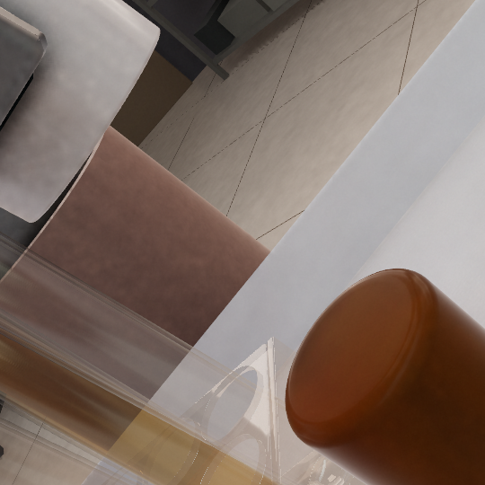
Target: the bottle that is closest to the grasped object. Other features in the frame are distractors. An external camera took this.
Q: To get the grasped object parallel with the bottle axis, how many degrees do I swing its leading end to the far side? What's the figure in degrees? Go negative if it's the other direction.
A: 3

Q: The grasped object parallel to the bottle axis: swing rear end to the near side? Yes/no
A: Yes

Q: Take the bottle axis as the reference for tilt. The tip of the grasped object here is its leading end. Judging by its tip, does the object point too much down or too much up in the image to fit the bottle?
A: up

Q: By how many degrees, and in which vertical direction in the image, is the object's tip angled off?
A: 6° up

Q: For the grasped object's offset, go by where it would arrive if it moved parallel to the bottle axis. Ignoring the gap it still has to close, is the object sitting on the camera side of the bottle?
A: Yes

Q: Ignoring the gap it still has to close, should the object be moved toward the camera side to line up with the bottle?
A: No

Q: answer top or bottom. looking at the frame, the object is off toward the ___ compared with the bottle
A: top

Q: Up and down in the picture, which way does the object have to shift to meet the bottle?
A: Down

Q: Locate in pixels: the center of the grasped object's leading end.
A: (96, 124)

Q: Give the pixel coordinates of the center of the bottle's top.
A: (347, 345)

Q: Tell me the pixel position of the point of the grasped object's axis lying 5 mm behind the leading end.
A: (60, 102)

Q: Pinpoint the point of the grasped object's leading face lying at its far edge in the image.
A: (88, 120)

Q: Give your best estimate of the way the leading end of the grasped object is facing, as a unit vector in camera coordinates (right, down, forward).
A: [0.77, 0.51, 0.38]

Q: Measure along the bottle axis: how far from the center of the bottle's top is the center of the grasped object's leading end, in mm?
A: 50 mm

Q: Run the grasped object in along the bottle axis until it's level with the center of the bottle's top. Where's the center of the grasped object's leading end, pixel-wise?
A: (363, 331)

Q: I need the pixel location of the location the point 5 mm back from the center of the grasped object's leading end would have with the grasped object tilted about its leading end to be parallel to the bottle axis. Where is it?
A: (63, 99)
